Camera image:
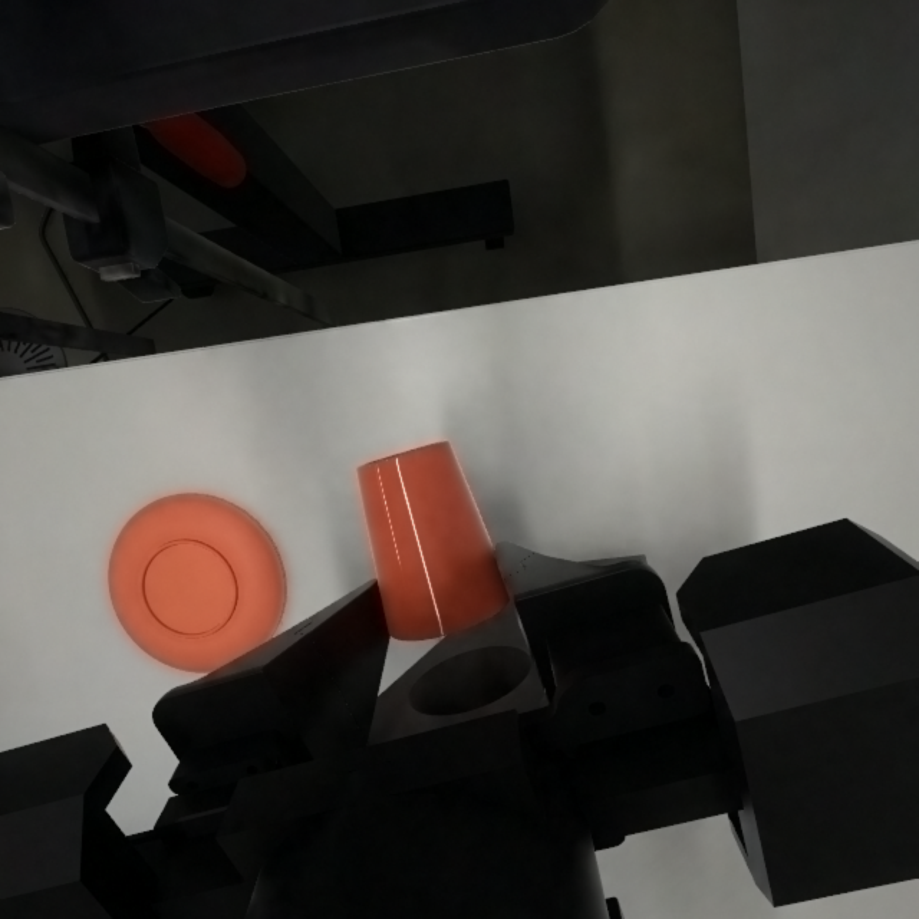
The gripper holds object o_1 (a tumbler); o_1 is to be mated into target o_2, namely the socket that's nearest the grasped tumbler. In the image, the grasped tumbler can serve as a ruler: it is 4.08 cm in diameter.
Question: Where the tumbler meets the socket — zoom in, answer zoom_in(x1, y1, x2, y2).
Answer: zoom_in(230, 420, 650, 840)
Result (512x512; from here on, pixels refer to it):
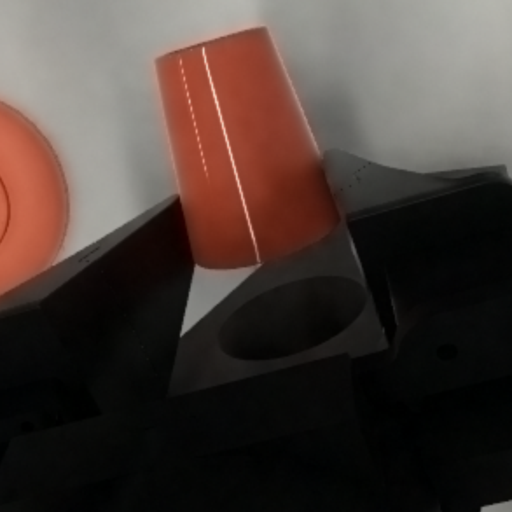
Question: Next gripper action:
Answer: Shift the tumbler 0.2 cm farther from the camera. Then guide it straight in.
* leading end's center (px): (268, 234)
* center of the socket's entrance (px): (291, 314)
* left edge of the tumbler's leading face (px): (193, 259)
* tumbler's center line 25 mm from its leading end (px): (241, 144)
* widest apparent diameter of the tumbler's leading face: 156 px
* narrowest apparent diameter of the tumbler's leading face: 48 px
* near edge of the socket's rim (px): (303, 351)
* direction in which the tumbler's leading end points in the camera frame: [0.28, 0.96, 0.06]
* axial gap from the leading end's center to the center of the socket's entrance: 2.4 cm
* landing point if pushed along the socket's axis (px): (294, 317)
